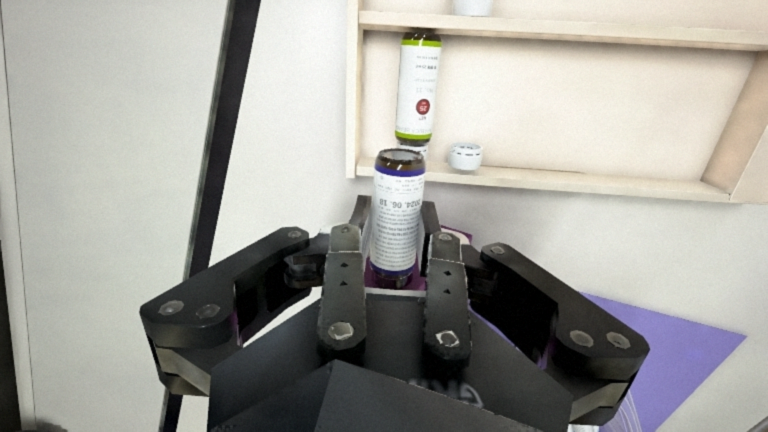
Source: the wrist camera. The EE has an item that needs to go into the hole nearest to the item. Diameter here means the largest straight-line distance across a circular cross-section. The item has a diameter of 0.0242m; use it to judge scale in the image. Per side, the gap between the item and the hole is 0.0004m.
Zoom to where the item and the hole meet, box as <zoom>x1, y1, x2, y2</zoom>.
<zoom>250, 120, 510, 380</zoom>
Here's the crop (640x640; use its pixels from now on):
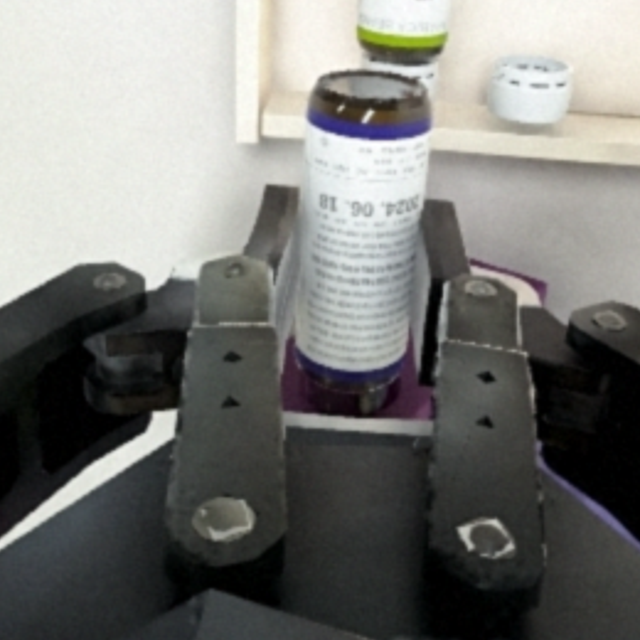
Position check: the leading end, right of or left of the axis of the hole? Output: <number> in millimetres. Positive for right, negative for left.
0
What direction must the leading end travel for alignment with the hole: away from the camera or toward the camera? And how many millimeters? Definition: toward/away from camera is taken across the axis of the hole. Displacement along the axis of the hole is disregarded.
9 mm away
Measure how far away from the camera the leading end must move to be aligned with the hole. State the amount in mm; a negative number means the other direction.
9
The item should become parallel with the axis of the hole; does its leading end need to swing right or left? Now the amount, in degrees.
1° right
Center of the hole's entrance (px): (348, 381)
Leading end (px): (346, 391)
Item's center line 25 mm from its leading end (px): (354, 293)
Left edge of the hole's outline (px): (295, 378)
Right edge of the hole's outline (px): (402, 385)
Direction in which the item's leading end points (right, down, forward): [-0.06, 0.90, 0.44]
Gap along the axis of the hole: 4 mm
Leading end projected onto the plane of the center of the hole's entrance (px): (345, 404)
